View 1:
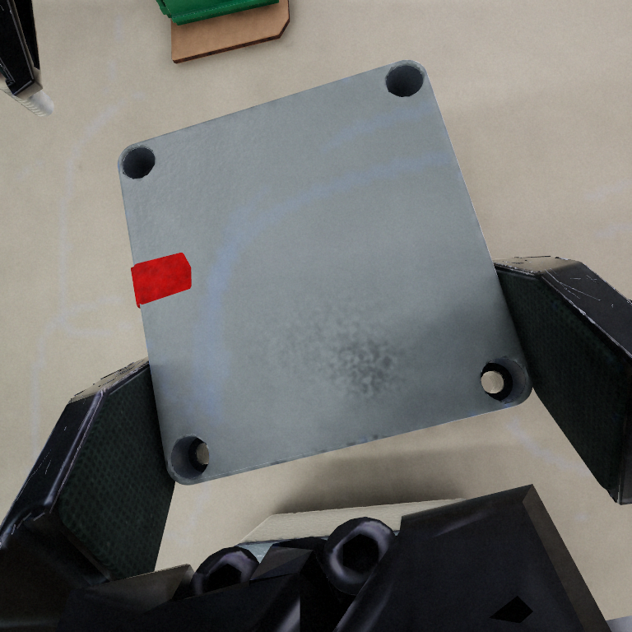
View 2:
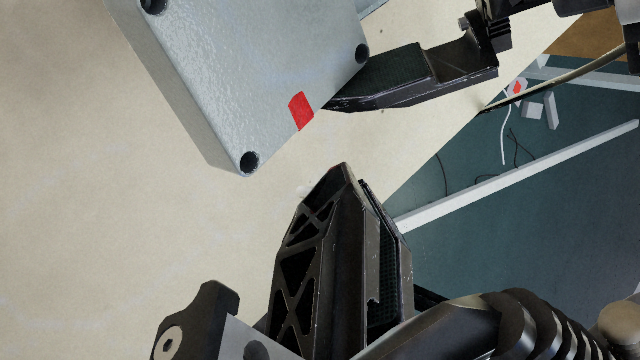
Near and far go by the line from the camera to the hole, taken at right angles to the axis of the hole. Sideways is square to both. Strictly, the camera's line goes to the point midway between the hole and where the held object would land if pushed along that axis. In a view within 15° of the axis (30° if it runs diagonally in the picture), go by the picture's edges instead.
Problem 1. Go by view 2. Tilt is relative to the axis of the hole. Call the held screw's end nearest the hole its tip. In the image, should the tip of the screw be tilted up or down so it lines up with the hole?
up
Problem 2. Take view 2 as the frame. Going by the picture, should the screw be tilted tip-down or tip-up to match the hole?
tip-up
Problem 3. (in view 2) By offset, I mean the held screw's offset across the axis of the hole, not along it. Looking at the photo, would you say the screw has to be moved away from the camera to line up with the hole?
No
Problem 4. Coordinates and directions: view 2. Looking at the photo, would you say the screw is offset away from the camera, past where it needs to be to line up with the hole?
Yes
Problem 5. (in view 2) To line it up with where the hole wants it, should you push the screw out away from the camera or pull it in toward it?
Pull in
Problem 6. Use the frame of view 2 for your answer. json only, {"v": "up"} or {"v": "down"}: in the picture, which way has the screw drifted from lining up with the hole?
{"v": "down"}
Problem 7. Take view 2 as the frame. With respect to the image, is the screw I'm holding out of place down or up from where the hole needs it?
down
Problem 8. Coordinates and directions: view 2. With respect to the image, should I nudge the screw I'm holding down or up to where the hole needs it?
up
